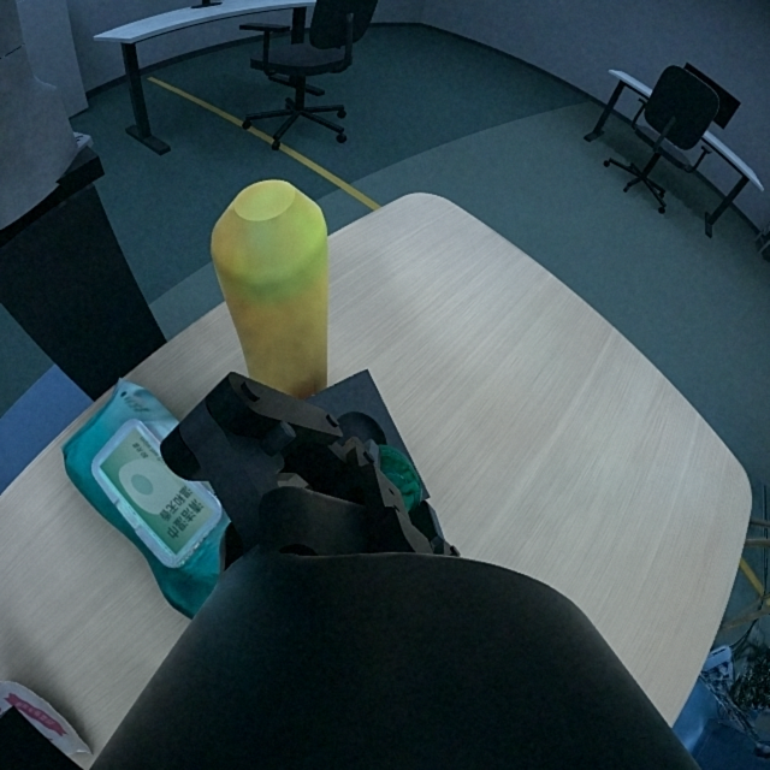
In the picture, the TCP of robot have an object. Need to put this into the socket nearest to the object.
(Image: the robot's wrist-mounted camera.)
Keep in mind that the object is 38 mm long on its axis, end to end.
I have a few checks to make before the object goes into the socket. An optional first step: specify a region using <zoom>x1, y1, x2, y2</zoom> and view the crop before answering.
<zoom>260, 370, 440, 550</zoom>
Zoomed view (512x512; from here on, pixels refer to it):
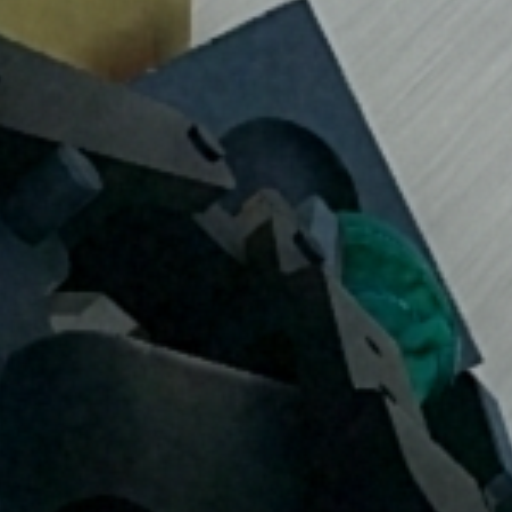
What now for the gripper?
Swing the object's back end 4° right, pivoting on its leading end. Move the object 11.4 mm left and 12.6 mm up in the image. Then slide it straight in.
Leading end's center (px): (358, 306)
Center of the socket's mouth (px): (279, 207)
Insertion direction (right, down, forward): [-0.14, -0.01, 0.99]
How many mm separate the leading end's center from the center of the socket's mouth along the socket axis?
Unclear from nearly end-on: roughly 23 to 47 mm. A look from the side would help.
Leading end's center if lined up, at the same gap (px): (294, 238)
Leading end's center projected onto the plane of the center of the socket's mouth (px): (334, 266)
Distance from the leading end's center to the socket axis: 17.0 mm
